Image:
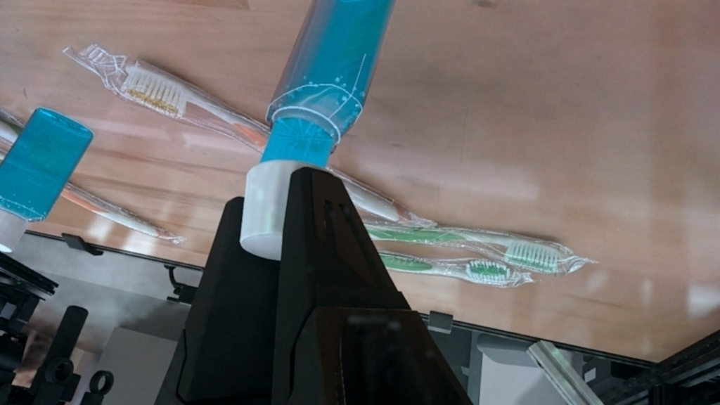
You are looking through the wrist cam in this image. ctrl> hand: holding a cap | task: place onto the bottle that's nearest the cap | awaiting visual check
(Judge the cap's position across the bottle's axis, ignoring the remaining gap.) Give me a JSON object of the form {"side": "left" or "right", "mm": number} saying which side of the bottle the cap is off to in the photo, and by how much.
{"side": "right", "mm": 1.3}
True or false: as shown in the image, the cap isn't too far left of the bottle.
True
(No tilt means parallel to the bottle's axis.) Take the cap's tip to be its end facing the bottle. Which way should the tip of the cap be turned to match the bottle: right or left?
Right
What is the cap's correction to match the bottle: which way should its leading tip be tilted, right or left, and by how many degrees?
Right, 12.3 degrees
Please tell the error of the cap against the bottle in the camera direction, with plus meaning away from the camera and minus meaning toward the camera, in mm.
-9.5 mm
